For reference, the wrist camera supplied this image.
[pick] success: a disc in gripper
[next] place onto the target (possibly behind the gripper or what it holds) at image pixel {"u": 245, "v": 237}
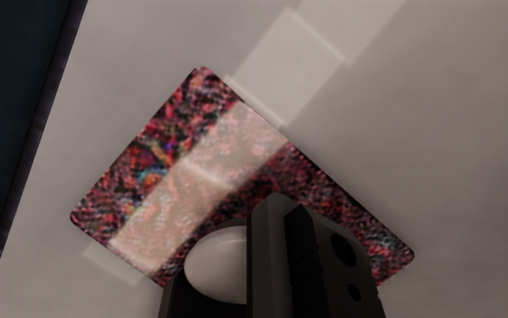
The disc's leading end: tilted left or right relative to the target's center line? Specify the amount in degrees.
Left, 0.9°

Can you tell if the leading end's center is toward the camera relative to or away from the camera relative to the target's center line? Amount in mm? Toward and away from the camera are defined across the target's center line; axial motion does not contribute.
Toward, 3.9 mm

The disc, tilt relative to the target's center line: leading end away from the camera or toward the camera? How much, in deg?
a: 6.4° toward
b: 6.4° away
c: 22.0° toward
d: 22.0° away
c

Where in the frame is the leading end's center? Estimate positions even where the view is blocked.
(246, 242)

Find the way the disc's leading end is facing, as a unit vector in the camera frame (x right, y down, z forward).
[0.00, -0.65, 0.76]

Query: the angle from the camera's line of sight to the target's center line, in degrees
31.2°

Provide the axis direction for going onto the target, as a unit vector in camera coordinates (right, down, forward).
[0.00, -0.32, 0.95]

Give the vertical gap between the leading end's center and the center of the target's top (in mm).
8.8 mm

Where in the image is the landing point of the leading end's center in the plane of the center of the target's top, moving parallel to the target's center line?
(246, 225)
